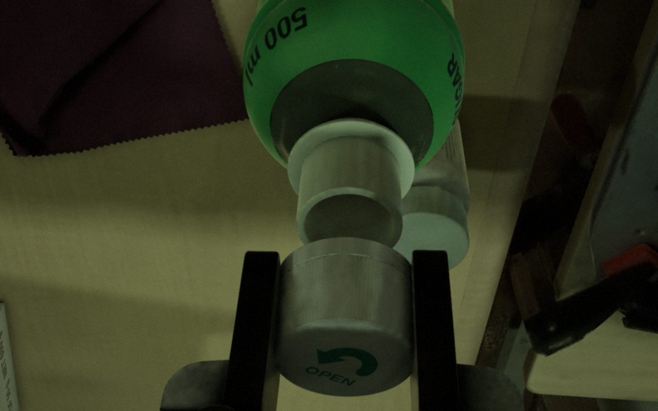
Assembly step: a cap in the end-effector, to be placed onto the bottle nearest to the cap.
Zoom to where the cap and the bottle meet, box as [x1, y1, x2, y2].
[230, 100, 530, 400]
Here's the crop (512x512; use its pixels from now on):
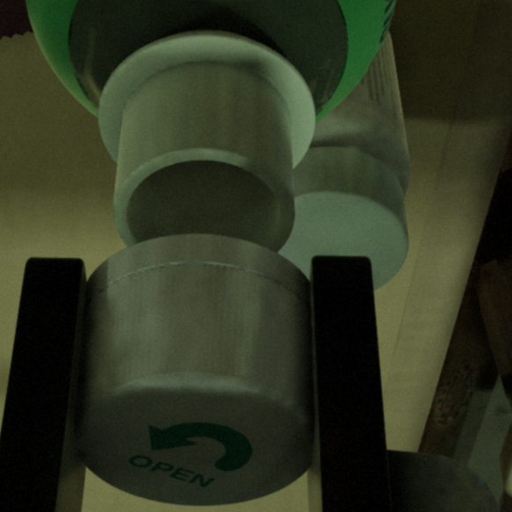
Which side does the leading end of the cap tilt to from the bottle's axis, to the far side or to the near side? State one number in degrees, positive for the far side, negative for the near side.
-4
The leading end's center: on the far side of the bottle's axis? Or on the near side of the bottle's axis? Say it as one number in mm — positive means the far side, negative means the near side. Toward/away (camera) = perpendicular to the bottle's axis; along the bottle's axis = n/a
1.7
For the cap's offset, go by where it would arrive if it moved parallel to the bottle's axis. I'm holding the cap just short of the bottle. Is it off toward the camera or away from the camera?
It's off away from the camera.
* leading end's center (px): [199, 308]
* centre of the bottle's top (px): [203, 218]
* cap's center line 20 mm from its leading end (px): [195, 443]
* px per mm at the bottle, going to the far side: 5.1
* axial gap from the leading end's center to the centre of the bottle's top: 15.0 mm
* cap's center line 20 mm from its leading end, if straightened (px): [195, 436]
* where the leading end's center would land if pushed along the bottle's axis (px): [201, 226]
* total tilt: 4 degrees
